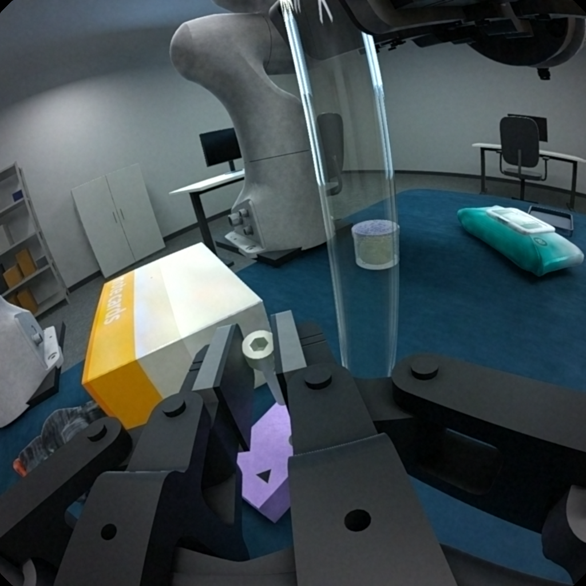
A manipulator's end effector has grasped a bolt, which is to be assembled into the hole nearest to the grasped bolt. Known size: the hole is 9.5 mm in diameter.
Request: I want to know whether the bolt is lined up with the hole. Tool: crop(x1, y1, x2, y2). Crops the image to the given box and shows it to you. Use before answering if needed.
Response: crop(220, 330, 360, 470)
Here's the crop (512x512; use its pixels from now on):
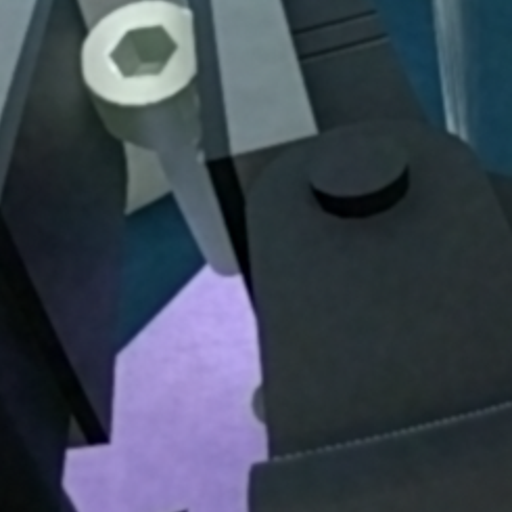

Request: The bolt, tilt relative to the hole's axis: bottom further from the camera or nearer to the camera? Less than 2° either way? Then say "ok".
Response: Further

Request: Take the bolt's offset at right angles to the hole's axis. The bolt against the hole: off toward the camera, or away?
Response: away

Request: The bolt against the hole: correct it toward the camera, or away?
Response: toward the camera
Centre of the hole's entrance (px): (284, 400)
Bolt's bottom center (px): (230, 257)
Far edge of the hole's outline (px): (275, 374)
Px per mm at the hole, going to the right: 7.1
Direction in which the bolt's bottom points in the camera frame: [0.16, 0.73, 0.66]

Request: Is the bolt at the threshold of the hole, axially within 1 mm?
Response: No
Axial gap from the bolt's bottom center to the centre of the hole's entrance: 32 mm
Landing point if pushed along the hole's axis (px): (278, 389)
